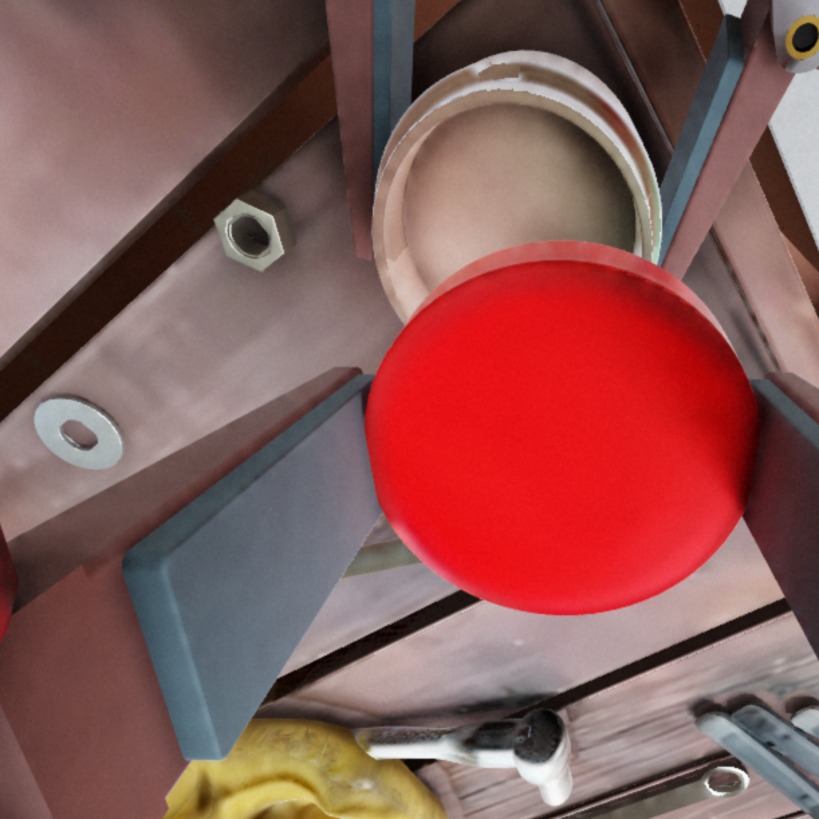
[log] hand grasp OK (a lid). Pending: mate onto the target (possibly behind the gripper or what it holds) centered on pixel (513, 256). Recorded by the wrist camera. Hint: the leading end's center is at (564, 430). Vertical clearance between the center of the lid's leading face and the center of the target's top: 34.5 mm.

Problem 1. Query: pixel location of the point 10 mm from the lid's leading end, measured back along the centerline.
(562, 460)
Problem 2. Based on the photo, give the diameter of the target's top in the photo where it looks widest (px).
301 px
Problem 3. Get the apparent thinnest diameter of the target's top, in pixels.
275 px
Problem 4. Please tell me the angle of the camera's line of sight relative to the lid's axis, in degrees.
26 degrees
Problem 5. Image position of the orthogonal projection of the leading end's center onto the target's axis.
(494, 325)
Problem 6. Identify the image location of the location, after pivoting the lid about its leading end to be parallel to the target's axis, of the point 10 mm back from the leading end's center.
(563, 463)
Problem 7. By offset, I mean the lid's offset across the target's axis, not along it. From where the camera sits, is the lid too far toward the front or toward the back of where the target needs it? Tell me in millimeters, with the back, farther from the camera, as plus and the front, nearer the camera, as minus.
+15.0 mm
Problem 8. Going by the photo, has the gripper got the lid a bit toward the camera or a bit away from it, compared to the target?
A bit away from the camera, 15.0 mm.
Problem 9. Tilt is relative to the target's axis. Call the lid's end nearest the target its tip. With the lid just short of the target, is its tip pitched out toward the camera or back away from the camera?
Back away from the camera
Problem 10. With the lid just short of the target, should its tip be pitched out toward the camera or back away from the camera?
Out toward the camera
